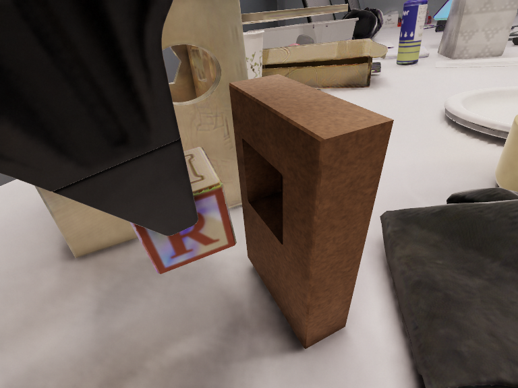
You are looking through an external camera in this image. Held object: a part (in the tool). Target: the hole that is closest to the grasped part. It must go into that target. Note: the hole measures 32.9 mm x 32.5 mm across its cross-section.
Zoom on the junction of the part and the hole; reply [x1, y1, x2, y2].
[160, 100, 350, 290]
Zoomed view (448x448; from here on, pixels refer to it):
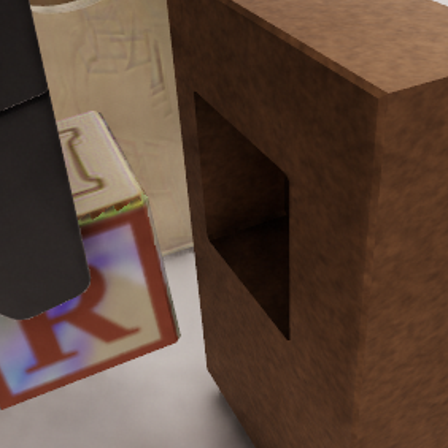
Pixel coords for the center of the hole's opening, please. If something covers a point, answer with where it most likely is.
(240, 213)
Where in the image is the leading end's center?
(140, 222)
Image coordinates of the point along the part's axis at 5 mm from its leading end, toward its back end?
(111, 232)
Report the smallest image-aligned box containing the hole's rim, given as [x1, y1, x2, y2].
[193, 89, 289, 343]
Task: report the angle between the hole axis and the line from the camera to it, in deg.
69.9°
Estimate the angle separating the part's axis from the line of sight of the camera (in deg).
84.0°
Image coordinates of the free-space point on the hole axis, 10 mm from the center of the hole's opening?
(185, 231)
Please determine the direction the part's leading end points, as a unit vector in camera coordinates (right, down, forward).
[0.92, -0.32, 0.23]
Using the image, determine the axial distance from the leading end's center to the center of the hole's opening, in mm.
16.2 mm
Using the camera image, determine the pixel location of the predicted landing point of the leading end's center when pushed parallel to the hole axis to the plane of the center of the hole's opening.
(229, 194)
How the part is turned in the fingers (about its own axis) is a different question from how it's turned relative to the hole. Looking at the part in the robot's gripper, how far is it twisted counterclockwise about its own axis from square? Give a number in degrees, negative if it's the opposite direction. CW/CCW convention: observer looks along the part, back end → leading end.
0.1
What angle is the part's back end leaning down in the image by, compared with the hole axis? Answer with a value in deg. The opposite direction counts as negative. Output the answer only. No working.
0.9
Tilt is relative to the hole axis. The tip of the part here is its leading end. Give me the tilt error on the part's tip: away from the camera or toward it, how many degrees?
Toward the camera, 5.8°
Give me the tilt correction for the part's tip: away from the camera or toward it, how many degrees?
Away from the camera, 5.8°
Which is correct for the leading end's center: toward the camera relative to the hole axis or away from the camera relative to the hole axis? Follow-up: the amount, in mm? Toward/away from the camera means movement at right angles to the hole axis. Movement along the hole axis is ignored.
away, 2.1 mm
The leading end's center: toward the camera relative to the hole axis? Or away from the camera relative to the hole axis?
away
